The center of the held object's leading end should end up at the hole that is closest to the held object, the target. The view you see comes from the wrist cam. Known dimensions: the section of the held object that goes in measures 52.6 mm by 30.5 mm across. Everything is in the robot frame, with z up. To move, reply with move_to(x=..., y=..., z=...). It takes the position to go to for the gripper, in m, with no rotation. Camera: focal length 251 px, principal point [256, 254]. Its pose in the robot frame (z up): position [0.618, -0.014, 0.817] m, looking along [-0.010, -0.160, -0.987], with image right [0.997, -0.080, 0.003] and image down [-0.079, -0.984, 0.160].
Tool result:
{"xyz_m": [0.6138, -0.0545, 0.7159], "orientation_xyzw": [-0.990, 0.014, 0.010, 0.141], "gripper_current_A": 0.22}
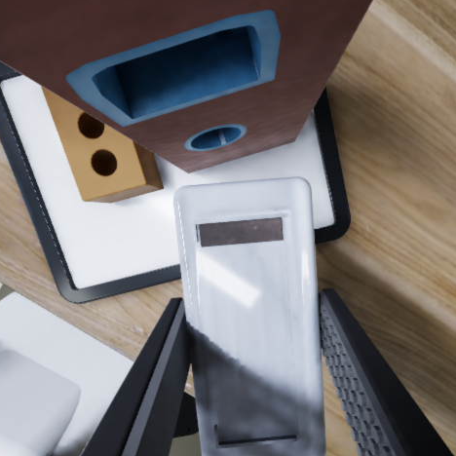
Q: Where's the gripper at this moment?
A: [0.6138, -0.0545, 0.7159]

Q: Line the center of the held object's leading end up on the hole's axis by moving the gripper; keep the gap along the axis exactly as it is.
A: move_to(x=0.6052, y=-0.0562, z=0.7241)

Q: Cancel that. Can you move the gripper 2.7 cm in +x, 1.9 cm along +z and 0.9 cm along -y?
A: move_to(x=0.6408, y=-0.0635, z=0.7349)
